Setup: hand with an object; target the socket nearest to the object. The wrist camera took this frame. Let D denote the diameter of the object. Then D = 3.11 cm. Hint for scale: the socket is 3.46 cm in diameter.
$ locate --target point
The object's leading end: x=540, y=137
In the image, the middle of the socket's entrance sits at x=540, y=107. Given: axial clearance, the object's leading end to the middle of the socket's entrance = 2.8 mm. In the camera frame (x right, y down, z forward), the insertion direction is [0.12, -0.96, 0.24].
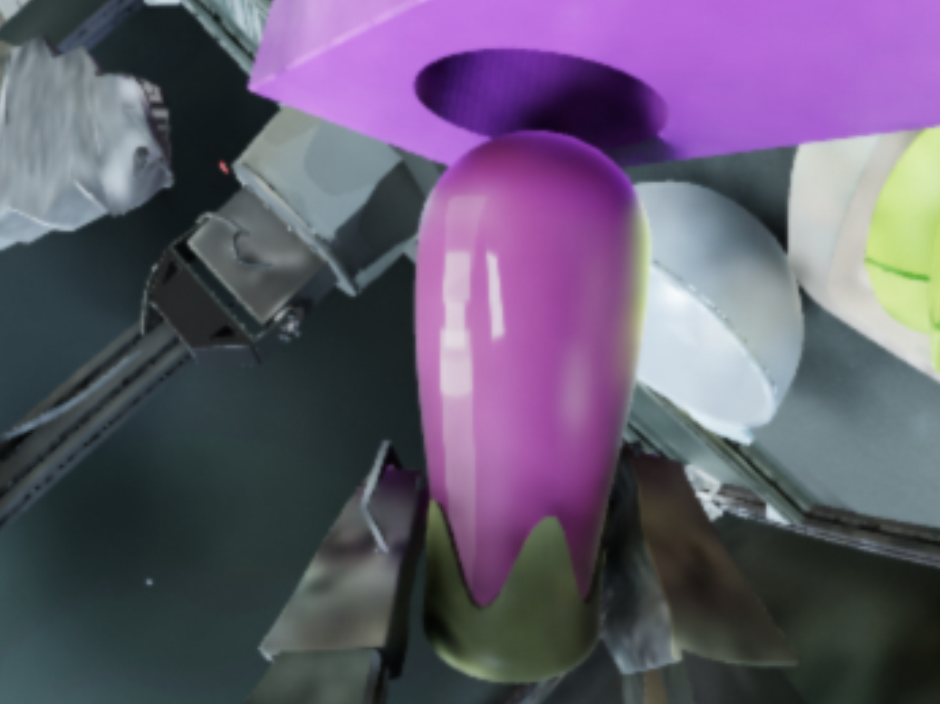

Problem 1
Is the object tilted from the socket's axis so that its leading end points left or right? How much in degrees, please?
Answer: left, 4°

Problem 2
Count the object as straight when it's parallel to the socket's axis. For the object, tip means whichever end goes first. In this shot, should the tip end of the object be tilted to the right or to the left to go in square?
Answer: It should be tilted to the right.

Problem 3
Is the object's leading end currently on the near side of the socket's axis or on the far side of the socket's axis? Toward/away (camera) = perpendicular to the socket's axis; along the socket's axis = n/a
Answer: far side

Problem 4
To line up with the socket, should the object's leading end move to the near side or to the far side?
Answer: near side

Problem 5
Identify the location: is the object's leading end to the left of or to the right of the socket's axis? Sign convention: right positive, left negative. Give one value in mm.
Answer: 0.5

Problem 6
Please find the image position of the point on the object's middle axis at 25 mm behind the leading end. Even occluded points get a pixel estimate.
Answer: x=530, y=317

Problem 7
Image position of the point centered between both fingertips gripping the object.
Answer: x=517, y=466

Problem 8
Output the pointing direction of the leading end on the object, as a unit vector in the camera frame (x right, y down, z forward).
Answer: [0.06, -0.97, 0.24]

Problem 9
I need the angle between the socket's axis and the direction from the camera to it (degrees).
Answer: 69°

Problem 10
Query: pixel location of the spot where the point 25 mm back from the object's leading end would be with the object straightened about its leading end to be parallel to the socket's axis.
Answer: x=517, y=316

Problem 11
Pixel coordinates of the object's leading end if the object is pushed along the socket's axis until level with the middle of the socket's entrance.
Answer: x=543, y=119

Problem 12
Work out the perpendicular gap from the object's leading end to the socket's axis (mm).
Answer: 4.4 mm
